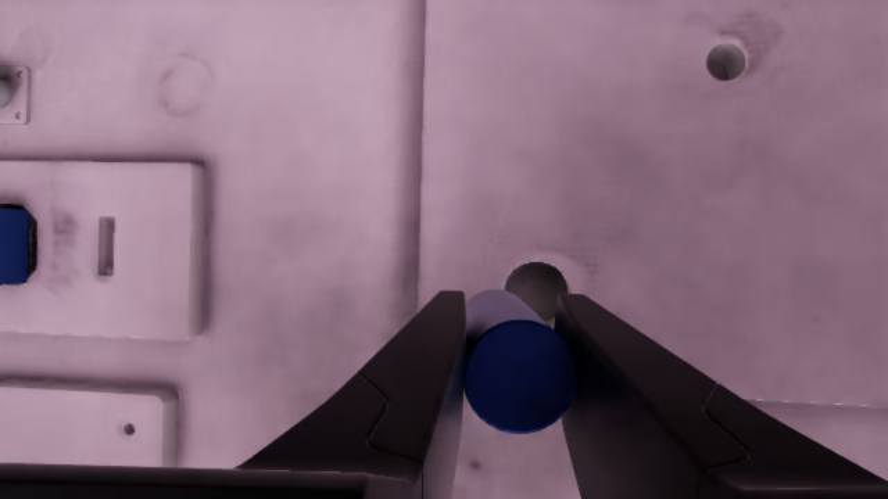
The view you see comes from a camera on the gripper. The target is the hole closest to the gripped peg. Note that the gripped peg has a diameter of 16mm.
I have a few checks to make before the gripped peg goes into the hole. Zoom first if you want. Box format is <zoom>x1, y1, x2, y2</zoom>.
<zoom>370, 210, 640, 480</zoom>
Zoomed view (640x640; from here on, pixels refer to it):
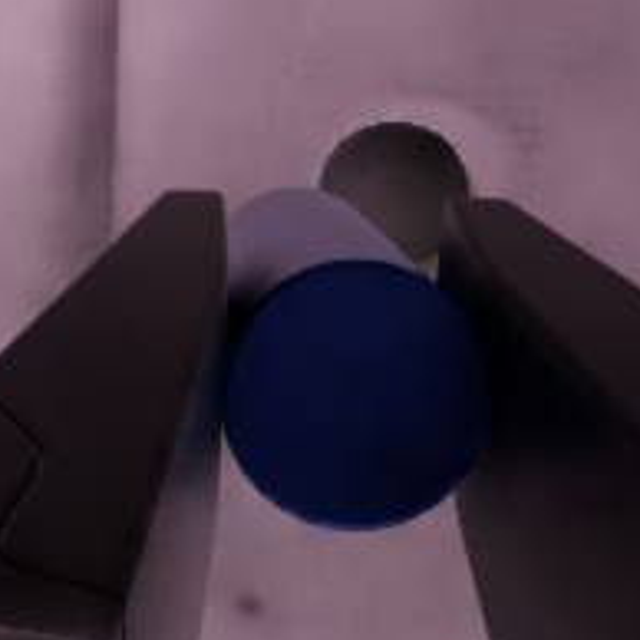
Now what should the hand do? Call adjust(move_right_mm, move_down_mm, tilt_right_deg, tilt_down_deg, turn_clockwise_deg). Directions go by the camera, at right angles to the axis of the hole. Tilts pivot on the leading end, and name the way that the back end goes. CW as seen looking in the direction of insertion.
adjust(9.3, -4.7, -7, -1, 0)
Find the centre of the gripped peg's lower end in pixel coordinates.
(295, 275)
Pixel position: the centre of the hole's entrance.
(395, 201)
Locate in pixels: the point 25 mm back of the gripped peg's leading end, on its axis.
(319, 323)
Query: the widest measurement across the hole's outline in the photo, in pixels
164
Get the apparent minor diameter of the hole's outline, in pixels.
160
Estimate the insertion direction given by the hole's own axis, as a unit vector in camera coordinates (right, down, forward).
[0.12, 0.00, 0.99]
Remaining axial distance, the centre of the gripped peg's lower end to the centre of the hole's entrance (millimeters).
Unclear when looking along the axis: probably 18 to 36 mm. A side view would help.
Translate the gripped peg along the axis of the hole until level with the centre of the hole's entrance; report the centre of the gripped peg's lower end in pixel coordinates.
(307, 244)
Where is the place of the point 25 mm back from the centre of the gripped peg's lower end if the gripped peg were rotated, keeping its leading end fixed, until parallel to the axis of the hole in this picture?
(278, 315)
